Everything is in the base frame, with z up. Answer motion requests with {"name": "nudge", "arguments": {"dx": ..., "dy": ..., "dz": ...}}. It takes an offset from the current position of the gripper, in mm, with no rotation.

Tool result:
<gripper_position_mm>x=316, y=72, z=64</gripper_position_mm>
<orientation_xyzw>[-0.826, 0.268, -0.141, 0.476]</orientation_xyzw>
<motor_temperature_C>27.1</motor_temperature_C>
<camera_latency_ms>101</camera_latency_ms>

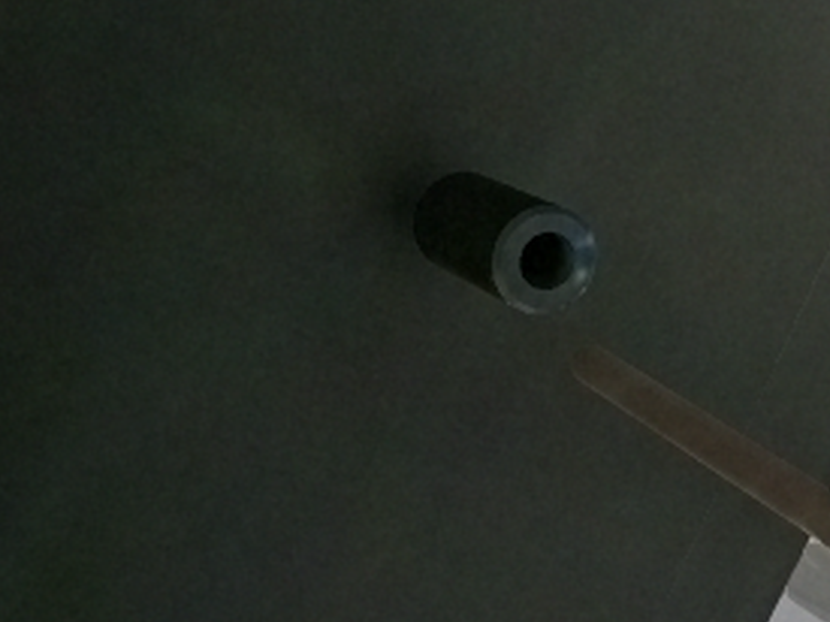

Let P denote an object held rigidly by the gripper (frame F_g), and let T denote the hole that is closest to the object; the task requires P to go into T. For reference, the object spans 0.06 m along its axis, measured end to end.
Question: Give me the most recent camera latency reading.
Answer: 101 ms
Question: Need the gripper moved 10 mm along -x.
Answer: {"name": "nudge", "arguments": {"dx": -10, "dy": 0, "dz": 0}}
